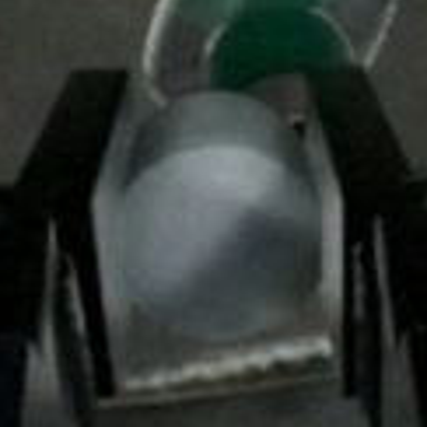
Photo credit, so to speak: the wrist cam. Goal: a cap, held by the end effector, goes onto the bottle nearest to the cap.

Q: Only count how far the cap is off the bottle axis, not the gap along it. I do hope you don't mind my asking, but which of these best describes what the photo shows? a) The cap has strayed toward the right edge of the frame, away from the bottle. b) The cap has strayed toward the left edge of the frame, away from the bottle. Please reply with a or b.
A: b
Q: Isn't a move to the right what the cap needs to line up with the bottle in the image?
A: Yes
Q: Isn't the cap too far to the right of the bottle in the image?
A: No
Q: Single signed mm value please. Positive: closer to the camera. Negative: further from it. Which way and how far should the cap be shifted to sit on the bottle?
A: 1.2
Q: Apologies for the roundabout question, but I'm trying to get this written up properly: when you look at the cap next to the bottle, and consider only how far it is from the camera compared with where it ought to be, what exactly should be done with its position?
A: Move it closer to the camera
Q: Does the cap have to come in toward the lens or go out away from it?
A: in
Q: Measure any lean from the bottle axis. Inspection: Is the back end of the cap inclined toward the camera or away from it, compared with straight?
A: The back end is inclined 14.8° toward the camera.
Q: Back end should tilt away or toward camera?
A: away
